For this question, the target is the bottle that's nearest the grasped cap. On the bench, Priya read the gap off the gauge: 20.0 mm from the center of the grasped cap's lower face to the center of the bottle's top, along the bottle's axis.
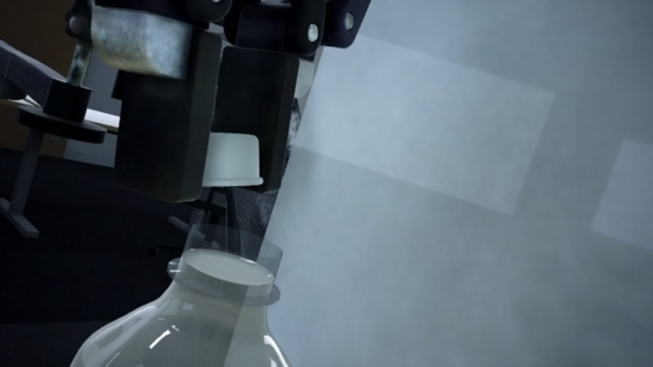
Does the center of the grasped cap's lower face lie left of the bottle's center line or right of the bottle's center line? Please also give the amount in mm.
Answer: left, 11.9 mm
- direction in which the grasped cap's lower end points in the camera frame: [-0.01, 1.00, 0.05]
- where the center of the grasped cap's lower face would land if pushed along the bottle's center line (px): (183, 257)
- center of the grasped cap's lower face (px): (205, 183)
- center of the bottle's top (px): (229, 265)

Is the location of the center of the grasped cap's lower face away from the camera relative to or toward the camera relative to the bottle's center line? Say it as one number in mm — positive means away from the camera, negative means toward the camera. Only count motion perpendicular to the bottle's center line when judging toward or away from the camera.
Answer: -3.4

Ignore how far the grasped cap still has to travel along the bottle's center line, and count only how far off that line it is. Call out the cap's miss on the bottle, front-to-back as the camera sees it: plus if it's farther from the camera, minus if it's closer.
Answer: -3.4 mm
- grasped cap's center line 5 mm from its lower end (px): (205, 163)
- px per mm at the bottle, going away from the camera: 1.1
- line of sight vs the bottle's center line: 74 deg

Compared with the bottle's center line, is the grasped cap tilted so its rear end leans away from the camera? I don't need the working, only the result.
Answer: yes

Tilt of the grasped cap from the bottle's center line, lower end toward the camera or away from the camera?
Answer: toward

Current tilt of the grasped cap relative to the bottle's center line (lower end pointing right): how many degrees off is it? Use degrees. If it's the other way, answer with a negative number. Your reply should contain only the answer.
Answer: 16

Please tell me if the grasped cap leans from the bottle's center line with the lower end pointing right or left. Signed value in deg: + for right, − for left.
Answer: 16
